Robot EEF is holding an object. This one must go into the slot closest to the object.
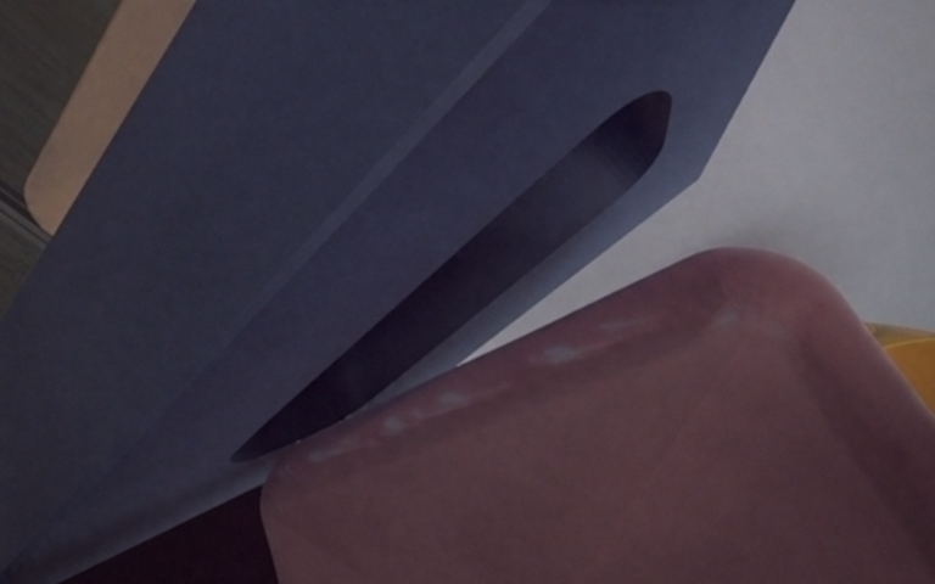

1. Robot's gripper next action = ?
Tilt the object's rear end 12.0 degrees right, pivoting on its leading end. Then push it straight in.
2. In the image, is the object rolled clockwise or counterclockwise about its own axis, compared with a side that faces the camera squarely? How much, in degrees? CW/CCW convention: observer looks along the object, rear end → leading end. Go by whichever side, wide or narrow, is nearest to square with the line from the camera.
27.1 degrees counterclockwise
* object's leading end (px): [470, 364]
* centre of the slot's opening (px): [437, 318]
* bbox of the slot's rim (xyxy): [229, 91, 669, 461]
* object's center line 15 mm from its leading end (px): [512, 469]
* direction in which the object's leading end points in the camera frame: [-0.37, -0.89, 0.28]
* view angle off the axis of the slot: 75.4 degrees
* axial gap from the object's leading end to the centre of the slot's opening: 0.85 cm
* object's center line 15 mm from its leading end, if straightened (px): [532, 458]
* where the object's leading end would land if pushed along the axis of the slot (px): [439, 317]
